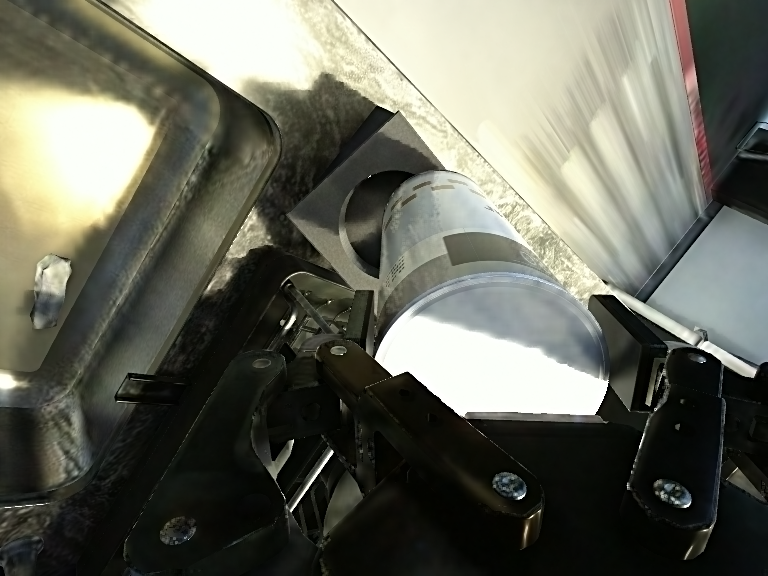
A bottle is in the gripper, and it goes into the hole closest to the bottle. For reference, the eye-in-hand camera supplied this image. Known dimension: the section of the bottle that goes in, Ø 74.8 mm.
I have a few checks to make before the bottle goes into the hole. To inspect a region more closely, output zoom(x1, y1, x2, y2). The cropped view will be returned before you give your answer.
zoom(160, 80, 540, 460)
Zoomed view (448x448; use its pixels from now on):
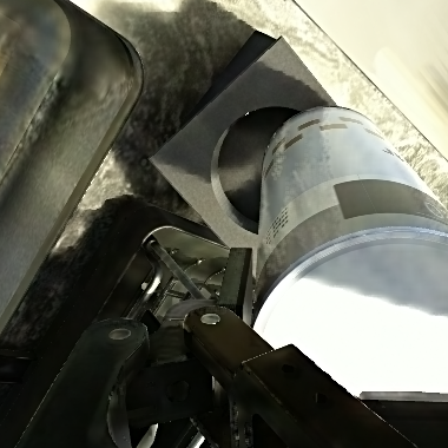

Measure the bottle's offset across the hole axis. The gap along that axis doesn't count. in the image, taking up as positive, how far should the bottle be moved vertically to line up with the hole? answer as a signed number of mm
-4 mm

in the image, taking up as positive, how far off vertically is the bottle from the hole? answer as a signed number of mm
+4 mm

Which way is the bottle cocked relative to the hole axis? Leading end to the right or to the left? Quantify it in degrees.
3° left

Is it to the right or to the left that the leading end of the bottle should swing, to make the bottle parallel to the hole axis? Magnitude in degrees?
3° right

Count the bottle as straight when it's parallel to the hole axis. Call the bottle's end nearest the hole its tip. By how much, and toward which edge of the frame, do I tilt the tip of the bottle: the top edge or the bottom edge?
8° toward the bottom edge

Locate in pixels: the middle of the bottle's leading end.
(326, 171)

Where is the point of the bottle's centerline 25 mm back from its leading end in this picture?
(331, 185)

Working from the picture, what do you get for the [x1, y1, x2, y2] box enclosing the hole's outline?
[210, 106, 341, 237]

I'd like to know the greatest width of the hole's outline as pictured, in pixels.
131

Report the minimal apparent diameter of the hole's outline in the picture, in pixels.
130

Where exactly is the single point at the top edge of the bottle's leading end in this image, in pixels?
(329, 105)

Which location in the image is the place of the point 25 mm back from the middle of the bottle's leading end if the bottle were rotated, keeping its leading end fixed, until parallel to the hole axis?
(328, 178)

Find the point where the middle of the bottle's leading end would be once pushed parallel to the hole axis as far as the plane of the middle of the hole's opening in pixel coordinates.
(325, 167)

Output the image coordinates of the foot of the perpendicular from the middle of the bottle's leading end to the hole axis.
(273, 178)

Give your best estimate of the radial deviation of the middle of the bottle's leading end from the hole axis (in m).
0.031
